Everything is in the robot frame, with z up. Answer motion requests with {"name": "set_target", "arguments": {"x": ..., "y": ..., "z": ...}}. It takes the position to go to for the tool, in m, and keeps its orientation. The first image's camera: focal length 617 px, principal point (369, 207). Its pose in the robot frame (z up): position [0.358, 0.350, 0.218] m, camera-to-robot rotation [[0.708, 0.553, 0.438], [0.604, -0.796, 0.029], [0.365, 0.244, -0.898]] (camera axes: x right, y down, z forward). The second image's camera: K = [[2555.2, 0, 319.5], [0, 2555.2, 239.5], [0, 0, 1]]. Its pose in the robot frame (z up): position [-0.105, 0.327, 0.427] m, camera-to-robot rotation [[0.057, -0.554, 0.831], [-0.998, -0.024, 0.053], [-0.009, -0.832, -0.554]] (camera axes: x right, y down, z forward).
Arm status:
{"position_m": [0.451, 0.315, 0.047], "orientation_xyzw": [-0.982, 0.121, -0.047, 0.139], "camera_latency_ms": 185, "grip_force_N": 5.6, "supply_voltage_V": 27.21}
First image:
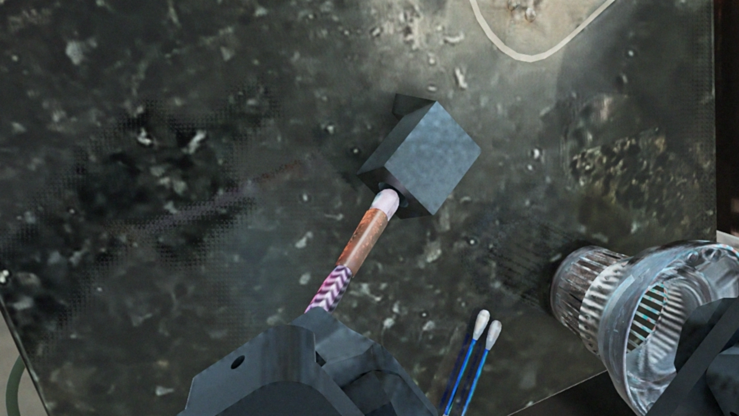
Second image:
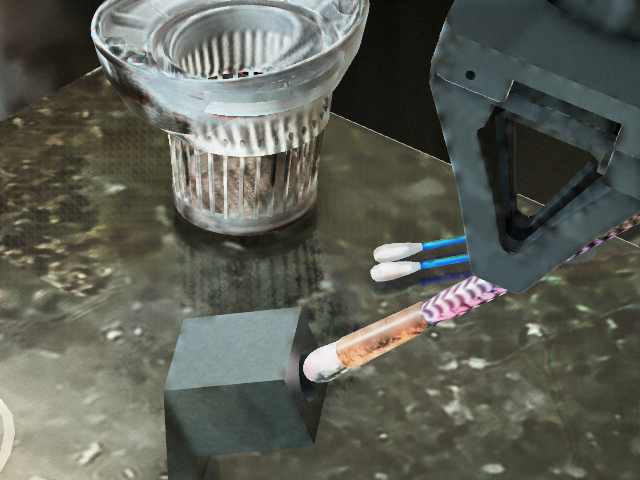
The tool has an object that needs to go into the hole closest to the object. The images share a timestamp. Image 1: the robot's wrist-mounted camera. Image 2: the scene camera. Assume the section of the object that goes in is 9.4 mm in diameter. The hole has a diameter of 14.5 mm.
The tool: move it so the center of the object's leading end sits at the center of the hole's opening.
{"name": "set_target", "arguments": {"x": 0.453, "y": 0.315, "z": 0.044}}
